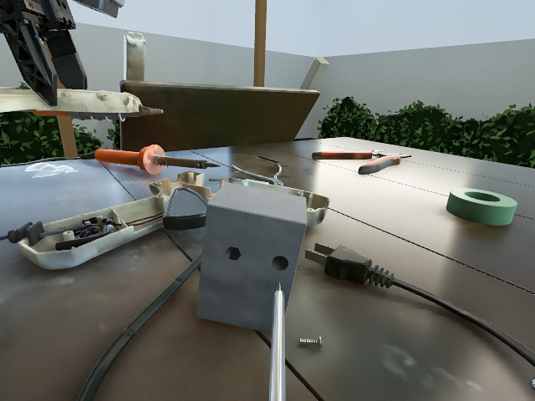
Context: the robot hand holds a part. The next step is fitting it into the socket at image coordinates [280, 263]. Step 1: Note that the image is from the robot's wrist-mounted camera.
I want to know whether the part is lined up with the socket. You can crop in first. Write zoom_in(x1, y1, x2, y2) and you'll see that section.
zoom_in(240, 240, 340, 340)
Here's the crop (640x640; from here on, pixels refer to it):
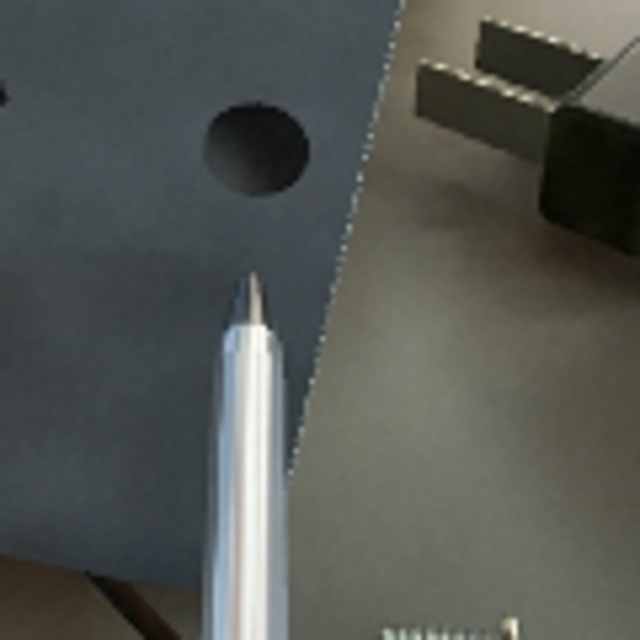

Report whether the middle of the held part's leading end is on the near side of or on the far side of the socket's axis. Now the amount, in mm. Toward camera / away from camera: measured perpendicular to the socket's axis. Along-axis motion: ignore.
far side, 8.0 mm

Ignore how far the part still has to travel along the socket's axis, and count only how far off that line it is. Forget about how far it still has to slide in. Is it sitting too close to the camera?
No

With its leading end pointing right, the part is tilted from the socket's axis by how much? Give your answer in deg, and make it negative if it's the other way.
-4

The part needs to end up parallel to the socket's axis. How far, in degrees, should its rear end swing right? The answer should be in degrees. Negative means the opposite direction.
-4
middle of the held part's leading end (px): [249, 278]
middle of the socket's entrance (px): [255, 150]
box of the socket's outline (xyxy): [202, 103, 309, 196]
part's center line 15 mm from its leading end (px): [248, 440]
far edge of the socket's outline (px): [250, 196]
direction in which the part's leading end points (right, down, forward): [0.04, -0.36, 0.93]
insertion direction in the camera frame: [0.11, -0.34, 0.94]
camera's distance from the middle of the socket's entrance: 12.4 cm
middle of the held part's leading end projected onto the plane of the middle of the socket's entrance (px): [252, 255]
